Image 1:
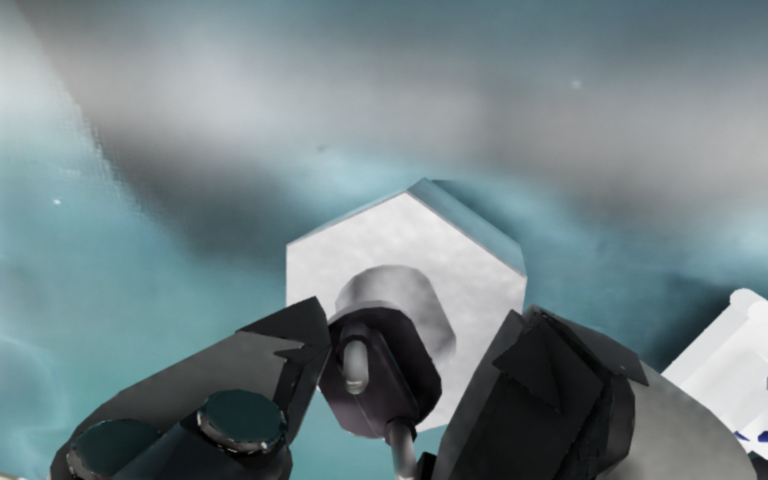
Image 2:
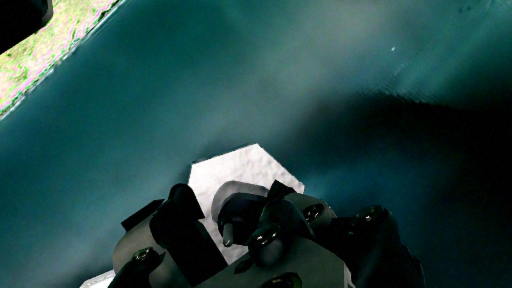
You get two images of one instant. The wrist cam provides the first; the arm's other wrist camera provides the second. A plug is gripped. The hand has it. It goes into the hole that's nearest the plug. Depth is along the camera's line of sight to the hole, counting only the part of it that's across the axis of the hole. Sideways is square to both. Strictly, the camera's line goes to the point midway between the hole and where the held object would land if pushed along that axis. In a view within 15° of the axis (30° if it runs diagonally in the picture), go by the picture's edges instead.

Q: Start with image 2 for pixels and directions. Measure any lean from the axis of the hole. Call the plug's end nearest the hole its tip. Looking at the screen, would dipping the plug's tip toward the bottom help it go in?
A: Yes
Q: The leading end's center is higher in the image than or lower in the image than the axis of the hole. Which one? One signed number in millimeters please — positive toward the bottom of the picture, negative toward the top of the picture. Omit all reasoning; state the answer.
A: 0.1
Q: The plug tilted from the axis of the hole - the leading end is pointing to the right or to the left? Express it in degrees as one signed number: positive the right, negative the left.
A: 6
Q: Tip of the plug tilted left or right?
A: Right
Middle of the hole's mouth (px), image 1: x=394, y=326
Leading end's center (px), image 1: x=375, y=362
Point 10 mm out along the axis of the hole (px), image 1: x=385, y=343
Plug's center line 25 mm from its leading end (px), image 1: x=381, y=425
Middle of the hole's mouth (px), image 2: x=243, y=209
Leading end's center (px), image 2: x=248, y=216
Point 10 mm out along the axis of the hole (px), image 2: x=245, y=212
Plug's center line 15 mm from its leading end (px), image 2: x=249, y=232
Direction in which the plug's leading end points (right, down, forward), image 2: [-0.05, -0.27, 0.96]
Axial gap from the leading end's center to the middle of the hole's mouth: 20.0 mm
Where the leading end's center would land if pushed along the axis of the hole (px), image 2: x=243, y=209
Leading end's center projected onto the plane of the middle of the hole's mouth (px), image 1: x=394, y=325
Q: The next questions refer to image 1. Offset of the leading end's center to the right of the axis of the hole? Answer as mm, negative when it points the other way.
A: -0.1
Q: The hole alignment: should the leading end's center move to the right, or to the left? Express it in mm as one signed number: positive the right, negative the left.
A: 0.1
